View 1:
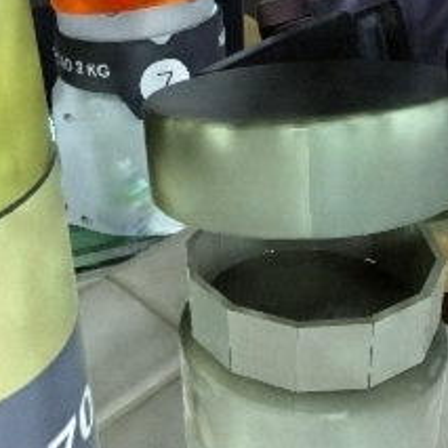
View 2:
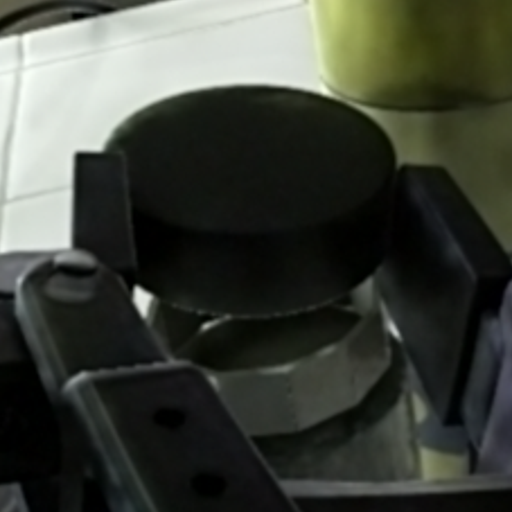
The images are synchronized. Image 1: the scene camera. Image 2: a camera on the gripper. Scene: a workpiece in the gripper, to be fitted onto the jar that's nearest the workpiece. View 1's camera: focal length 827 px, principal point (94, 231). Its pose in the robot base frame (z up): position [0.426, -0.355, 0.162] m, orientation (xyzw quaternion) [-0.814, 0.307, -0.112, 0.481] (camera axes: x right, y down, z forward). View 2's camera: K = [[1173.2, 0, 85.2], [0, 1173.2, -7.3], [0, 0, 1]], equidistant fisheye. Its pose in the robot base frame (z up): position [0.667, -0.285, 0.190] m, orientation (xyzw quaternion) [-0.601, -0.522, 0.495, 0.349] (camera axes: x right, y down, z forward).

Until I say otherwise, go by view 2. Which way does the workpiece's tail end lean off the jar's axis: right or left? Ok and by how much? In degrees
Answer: right, 9 deg
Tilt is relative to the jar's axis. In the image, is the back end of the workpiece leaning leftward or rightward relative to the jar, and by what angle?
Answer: Rightward, 9°
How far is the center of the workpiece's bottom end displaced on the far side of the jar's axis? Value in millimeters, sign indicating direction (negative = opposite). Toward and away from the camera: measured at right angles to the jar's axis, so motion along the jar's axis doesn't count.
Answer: 2.3
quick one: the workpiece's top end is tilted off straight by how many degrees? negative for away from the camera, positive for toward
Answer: +7°
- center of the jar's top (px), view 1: (309, 249)
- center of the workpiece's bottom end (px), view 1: (300, 185)
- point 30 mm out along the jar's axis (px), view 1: (313, 62)
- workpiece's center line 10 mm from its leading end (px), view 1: (298, 117)
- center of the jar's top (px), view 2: (262, 303)
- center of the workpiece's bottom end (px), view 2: (247, 230)
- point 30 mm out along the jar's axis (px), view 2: (227, 131)
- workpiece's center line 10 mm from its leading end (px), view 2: (247, 175)
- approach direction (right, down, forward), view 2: [0.23, 0.94, 0.27]
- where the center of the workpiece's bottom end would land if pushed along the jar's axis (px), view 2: (260, 295)
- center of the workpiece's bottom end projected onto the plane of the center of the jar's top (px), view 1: (299, 256)
